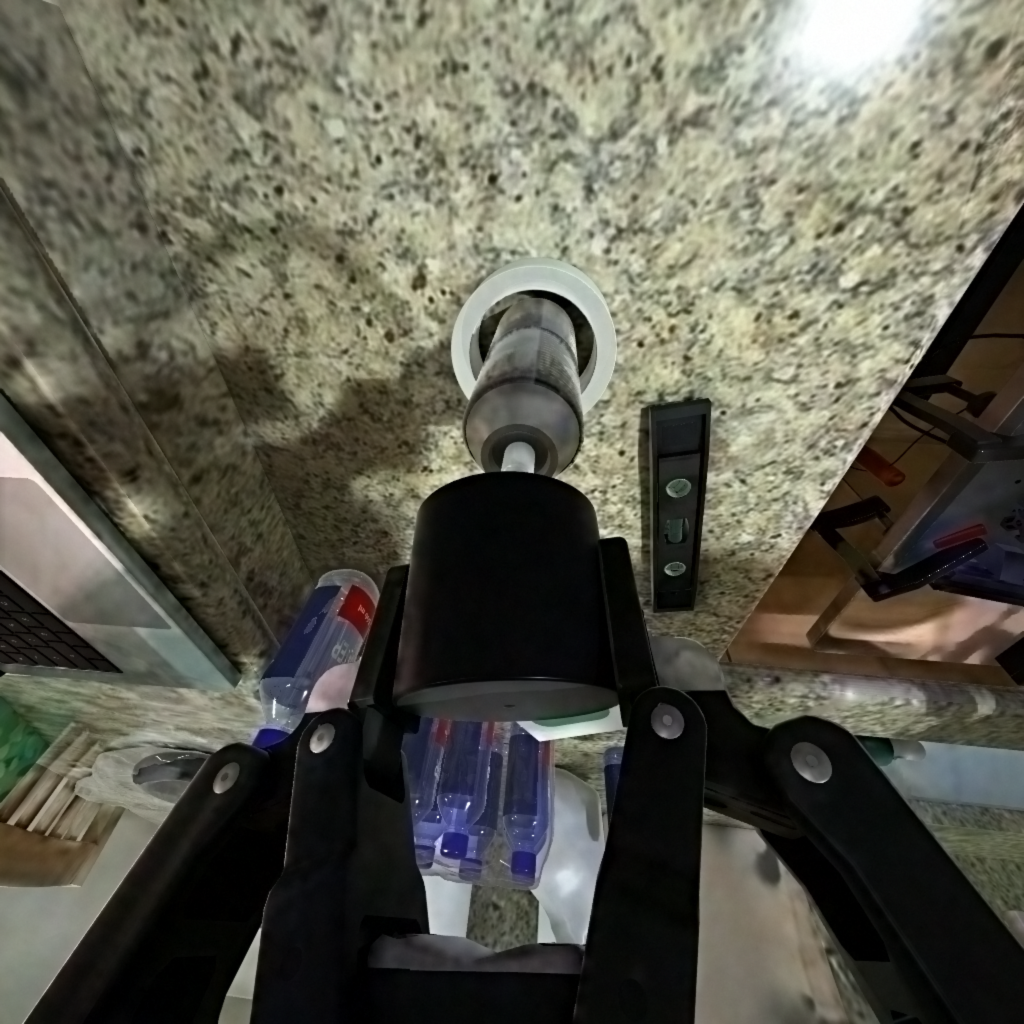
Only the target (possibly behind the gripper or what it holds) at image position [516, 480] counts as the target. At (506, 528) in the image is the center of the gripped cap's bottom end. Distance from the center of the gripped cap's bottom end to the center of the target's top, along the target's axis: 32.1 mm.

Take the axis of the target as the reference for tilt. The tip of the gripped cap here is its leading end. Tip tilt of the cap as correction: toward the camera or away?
As correction, the tip should be tilted 14.7° away from the camera.
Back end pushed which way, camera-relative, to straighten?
Toward the camera.
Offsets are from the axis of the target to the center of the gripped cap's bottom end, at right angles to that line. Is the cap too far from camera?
No
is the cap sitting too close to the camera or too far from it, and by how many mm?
too close to the camera, 6 mm
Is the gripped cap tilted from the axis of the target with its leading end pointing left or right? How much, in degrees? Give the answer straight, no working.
left, 7.7°
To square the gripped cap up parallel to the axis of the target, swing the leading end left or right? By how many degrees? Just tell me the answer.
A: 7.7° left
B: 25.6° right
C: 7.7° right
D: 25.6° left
C
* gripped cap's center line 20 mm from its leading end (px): (507, 592)
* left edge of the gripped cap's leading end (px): (416, 525)
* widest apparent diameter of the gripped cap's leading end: 180 px
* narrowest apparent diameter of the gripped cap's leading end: 98 px
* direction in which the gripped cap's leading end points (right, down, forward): [-0.02, -0.82, 0.57]
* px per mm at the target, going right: 2.8
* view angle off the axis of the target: 35.6°
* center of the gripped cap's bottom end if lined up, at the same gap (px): (507, 542)
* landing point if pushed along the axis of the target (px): (515, 466)
